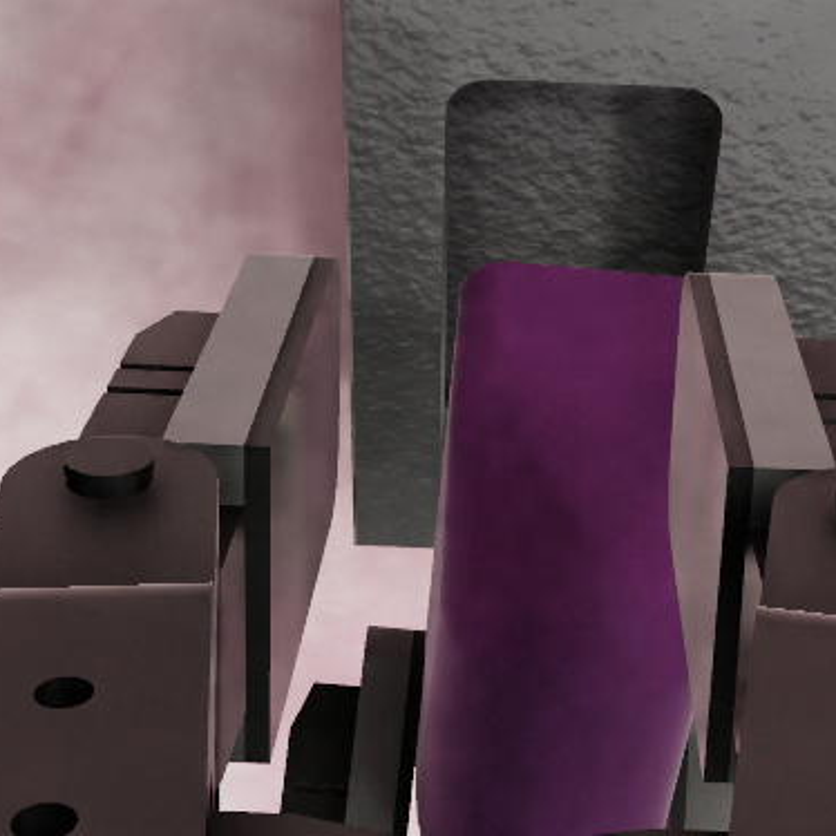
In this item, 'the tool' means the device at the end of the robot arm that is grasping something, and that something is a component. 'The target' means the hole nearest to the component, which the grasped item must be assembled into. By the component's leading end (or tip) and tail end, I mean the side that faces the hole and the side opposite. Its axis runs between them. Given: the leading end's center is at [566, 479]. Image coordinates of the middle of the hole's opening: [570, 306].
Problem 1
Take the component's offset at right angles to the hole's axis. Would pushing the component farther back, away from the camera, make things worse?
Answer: Yes
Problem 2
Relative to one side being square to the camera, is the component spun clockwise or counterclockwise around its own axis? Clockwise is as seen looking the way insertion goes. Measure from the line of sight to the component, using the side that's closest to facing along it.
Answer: clockwise
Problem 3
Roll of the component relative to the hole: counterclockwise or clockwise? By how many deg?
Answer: 3 degrees clockwise
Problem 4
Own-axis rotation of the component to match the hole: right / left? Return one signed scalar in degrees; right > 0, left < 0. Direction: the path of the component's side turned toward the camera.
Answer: -3
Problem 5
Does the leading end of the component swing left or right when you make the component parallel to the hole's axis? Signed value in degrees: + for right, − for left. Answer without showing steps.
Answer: -1
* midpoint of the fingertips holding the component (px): [542, 710]
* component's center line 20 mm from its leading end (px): [561, 623]
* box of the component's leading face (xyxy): [424, 252, 735, 667]
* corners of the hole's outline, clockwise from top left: [445, 76], [727, 89], [675, 498], [439, 488]
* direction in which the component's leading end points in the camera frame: [0.03, -0.64, 0.77]
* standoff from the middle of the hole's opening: 26.0 mm
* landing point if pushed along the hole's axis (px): [568, 316]
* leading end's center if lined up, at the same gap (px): [568, 468]
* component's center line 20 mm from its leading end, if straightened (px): [563, 625]
